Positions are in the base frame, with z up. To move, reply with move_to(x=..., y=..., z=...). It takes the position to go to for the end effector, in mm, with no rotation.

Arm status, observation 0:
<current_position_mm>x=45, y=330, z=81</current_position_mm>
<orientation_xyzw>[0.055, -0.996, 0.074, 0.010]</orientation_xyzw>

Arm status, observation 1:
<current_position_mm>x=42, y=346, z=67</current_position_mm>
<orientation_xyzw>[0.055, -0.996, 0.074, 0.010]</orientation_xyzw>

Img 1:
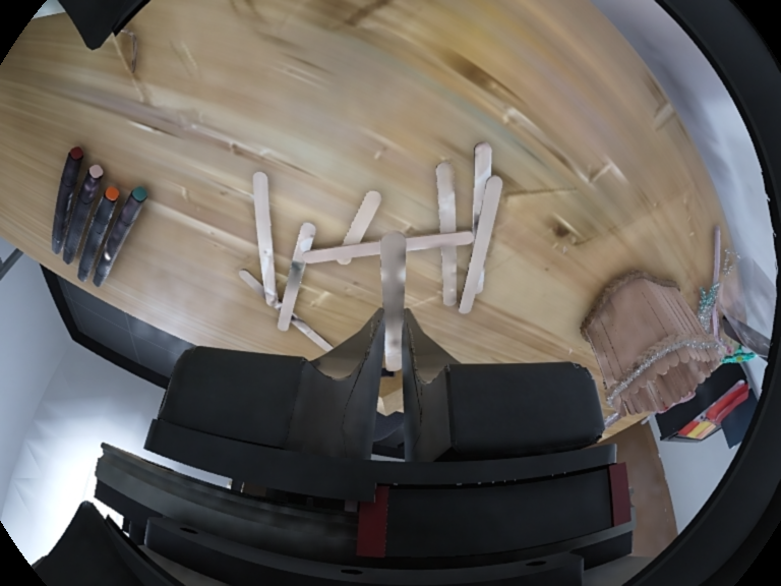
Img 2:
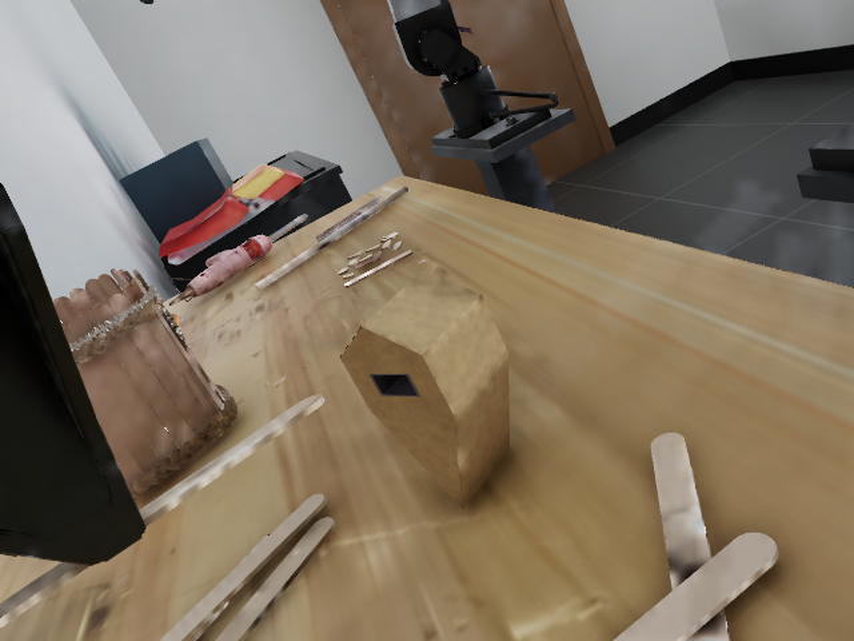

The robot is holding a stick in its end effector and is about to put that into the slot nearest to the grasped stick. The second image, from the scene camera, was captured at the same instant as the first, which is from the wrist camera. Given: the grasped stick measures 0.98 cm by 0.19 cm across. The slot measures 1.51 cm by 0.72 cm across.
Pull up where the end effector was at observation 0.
x=45, y=330, z=81
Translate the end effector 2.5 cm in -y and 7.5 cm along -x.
move_to(x=-33, y=321, z=67)
